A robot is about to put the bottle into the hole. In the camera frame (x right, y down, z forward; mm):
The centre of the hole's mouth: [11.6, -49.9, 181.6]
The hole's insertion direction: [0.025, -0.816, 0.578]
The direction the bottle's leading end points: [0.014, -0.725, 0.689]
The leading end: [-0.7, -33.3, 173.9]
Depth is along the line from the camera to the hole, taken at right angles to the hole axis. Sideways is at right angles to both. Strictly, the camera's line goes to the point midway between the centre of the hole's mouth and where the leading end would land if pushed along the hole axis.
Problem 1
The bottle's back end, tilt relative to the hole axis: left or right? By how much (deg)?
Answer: right, 1°

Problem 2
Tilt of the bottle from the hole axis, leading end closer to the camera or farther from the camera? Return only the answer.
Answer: farther

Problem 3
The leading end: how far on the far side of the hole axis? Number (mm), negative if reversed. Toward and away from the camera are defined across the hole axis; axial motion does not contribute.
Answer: 3.0

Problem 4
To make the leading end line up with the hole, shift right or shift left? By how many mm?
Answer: right, 11.9 mm
